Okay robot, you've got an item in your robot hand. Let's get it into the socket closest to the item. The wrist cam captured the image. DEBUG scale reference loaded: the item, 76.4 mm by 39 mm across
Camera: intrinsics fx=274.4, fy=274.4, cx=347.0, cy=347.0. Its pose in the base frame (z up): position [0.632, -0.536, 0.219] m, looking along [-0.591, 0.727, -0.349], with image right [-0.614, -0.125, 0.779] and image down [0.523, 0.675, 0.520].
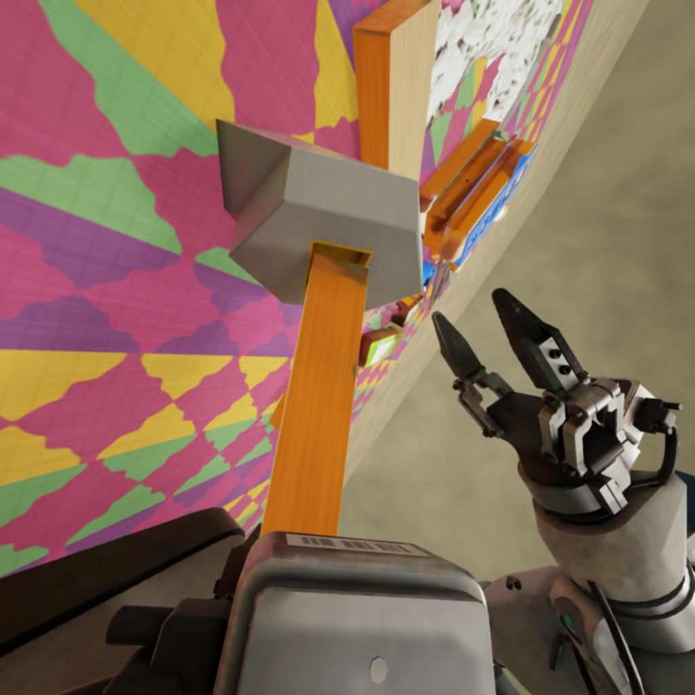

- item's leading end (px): (332, 285)
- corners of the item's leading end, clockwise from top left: (314, 251), (369, 265), (345, 308), (304, 299)
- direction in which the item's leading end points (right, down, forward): [0.13, -0.95, 0.30]
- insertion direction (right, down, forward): [0.07, -0.96, 0.28]
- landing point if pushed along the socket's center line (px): (333, 276)

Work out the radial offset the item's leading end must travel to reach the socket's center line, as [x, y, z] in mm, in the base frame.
[0.3, 0.1, -0.6]

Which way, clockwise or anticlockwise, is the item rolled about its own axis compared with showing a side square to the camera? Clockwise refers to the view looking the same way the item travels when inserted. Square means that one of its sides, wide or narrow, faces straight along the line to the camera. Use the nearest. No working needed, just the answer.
clockwise

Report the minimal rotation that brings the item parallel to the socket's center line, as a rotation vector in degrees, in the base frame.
[1, -3, 2]

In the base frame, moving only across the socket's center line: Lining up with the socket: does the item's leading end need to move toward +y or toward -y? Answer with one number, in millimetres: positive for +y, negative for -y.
0.1

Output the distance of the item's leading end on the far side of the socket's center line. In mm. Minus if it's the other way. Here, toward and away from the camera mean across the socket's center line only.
-0.1
